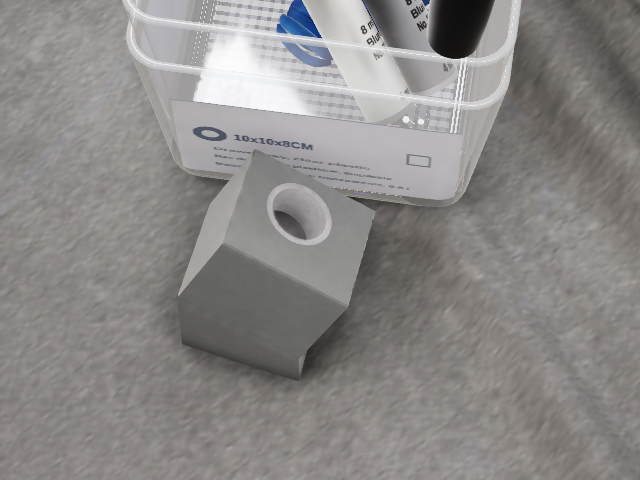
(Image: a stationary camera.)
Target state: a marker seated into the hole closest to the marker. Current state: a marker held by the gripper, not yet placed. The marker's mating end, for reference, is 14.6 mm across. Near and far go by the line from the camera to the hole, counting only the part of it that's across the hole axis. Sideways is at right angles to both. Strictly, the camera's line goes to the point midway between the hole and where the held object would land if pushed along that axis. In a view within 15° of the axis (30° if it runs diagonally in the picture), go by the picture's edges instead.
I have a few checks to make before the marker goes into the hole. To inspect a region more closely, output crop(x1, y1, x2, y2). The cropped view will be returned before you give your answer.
crop(240, 0, 550, 310)
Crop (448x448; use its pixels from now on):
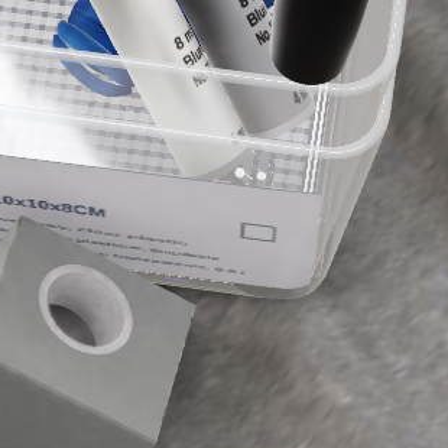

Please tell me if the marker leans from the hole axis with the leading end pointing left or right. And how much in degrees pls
Right, 17°

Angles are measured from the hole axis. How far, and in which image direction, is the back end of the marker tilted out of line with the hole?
17° to the left

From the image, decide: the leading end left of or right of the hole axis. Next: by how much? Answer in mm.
Right, 0.5 mm

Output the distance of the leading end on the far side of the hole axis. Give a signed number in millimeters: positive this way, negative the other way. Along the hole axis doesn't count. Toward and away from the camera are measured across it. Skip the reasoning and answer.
3.7

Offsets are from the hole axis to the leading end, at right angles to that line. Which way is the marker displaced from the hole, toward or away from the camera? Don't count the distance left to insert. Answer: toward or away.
away
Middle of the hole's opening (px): (85, 309)
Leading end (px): (306, 58)
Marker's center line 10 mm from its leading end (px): (315, 20)
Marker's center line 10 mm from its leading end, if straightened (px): (335, 24)
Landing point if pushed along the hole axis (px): (97, 299)
